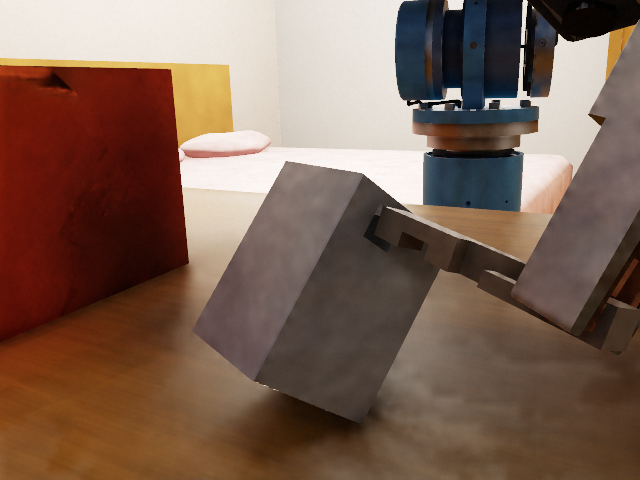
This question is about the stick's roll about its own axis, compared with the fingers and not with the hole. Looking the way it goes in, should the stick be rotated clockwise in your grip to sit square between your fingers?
Yes
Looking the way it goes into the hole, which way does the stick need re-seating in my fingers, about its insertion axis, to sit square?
Clockwise
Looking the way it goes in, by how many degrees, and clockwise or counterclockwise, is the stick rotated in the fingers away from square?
It's rotated 10.5° counterclockwise away from square.
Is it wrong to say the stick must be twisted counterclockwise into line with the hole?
Yes
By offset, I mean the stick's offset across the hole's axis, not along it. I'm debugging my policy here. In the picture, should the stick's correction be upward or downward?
Downward
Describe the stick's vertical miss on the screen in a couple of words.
Too far up
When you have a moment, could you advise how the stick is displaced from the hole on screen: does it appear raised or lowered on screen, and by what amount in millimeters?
Raised, 2.2 mm
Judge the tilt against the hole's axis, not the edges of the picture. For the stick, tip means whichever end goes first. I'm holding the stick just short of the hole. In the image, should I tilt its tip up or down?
Down
